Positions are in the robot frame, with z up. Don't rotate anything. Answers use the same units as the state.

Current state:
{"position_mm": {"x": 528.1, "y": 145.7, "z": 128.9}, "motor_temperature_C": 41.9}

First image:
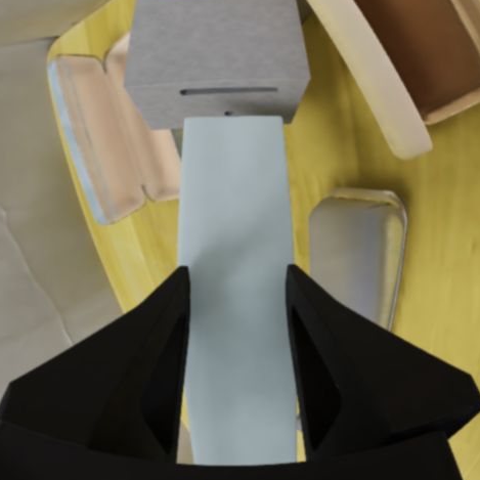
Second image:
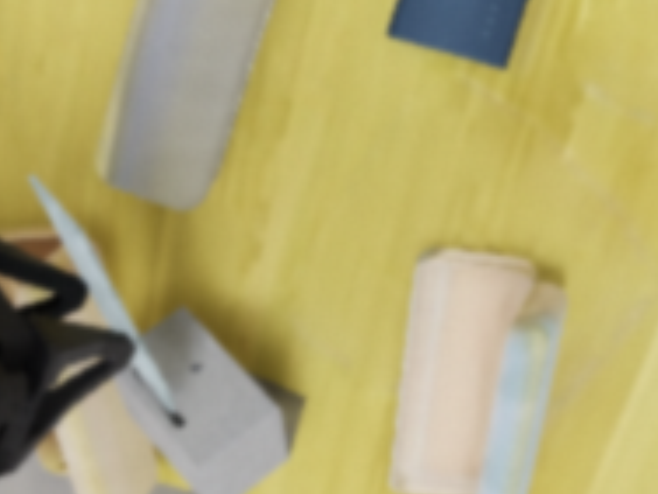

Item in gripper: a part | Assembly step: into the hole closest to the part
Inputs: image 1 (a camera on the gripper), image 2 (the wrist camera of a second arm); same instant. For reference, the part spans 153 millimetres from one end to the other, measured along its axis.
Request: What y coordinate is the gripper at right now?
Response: 145.7
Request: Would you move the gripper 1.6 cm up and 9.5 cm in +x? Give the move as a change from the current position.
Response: {"x": 95.0, "y": 0.0, "z": 16.0}
